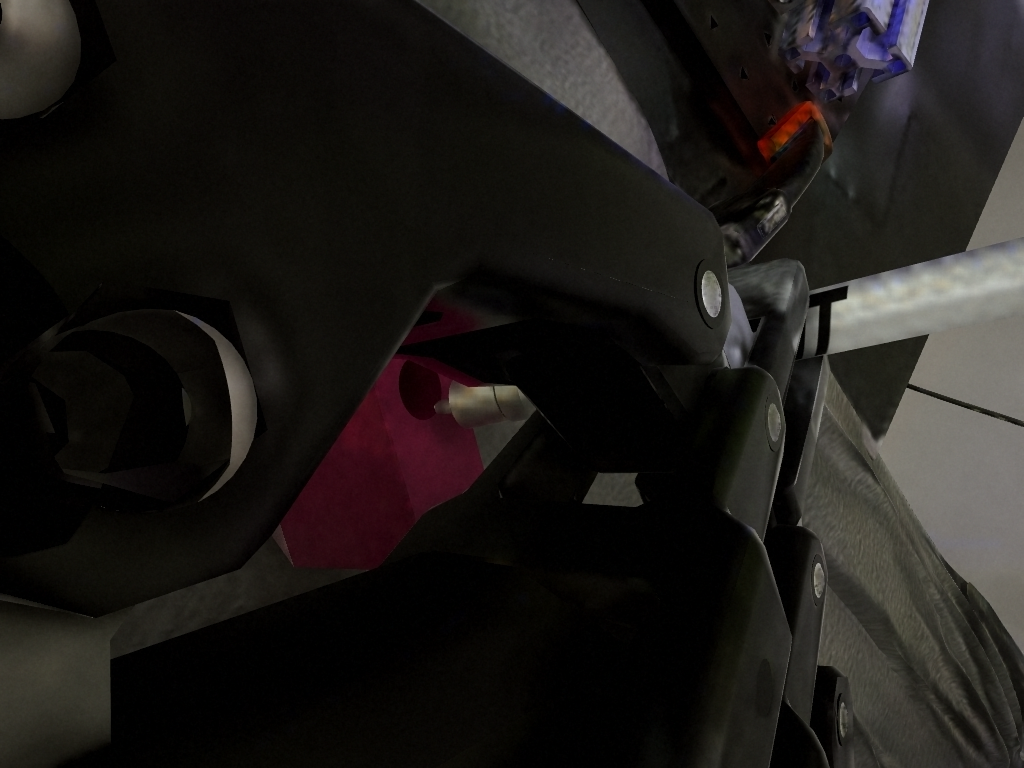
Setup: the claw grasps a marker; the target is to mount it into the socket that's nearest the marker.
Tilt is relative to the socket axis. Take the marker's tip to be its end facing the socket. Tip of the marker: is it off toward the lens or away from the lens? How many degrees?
Toward the lens, 4°
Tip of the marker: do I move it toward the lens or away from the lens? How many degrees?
Away from the lens, 4°
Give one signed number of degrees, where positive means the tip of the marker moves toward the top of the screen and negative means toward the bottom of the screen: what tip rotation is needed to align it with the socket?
4
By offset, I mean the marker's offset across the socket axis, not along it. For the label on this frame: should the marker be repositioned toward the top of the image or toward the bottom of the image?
Top
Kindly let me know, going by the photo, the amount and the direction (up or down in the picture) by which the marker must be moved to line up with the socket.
Up, 5.2 mm
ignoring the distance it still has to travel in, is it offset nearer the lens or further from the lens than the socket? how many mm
further from the lens, 1.2 mm
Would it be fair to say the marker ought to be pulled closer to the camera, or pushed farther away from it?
pulled
